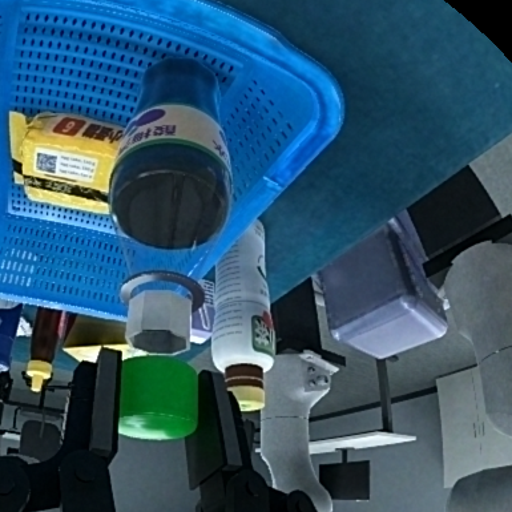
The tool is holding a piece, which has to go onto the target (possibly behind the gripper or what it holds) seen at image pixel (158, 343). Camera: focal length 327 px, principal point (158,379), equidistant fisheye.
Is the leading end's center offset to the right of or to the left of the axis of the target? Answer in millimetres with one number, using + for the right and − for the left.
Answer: 0
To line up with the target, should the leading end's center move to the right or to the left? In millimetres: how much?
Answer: 0 mm
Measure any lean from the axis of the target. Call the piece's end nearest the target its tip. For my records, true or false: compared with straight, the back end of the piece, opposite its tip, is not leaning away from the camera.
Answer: True
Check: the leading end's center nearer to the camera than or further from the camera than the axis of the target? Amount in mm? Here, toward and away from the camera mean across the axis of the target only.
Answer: Nearer, 2 mm
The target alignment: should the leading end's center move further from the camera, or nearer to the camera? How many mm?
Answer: Further, 2 mm
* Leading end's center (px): (154,376)
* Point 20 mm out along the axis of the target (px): (154,395)
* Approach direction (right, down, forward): [0.07, -0.95, 0.29]
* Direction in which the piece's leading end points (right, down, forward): [0.05, -0.90, 0.43]
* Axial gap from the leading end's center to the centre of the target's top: 14 mm
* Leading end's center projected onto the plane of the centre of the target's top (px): (157,341)
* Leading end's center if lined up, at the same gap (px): (155,378)
